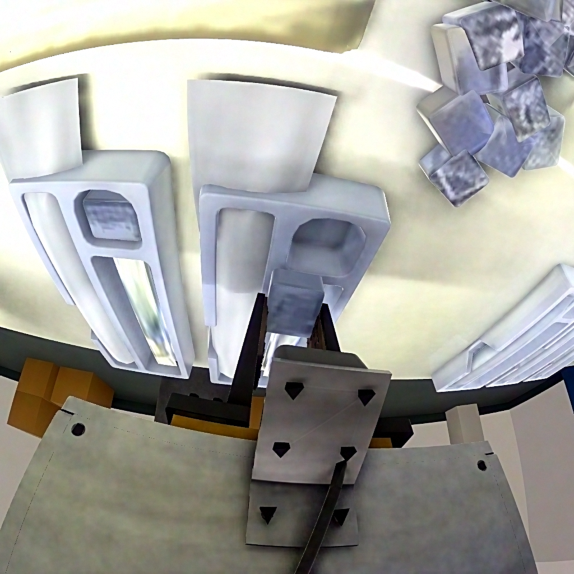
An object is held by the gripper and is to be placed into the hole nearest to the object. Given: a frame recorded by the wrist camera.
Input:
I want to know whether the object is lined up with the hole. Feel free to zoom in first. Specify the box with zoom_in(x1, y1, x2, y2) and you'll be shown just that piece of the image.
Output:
zoom_in(180, 120, 420, 360)
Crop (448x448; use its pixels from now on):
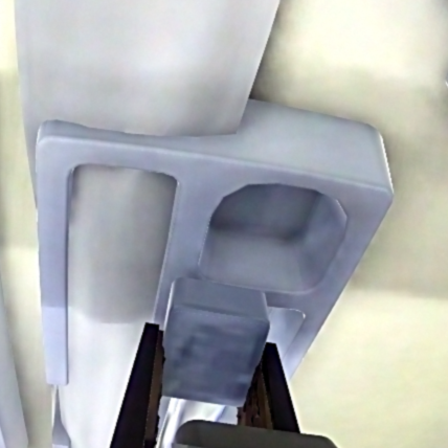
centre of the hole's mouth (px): x=272, y=247
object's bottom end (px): x=210, y=326
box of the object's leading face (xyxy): [157, 273, 267, 374]
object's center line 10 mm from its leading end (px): x=210, y=345
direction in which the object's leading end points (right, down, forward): [0.01, -0.53, 0.85]
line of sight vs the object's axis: 33 degrees
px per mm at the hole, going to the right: 3.6
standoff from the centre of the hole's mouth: 7.6 mm
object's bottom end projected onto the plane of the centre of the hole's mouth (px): x=209, y=307
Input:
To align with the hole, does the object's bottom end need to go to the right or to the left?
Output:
right
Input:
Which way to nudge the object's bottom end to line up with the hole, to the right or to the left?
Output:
right
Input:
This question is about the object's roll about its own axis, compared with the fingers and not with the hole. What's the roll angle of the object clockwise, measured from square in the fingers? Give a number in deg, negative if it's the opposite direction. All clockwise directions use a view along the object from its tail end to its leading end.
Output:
0
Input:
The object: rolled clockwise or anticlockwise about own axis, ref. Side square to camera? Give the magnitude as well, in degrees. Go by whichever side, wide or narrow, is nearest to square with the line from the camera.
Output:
12 degrees clockwise
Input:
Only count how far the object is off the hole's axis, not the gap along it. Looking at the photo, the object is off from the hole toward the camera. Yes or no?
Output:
No
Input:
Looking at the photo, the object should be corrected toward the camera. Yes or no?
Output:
Yes
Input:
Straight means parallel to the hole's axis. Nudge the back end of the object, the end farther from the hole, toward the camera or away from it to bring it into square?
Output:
Away from it
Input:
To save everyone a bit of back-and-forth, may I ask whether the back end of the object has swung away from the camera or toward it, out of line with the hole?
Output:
Toward
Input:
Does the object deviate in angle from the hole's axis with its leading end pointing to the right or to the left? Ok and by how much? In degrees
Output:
1 degree left
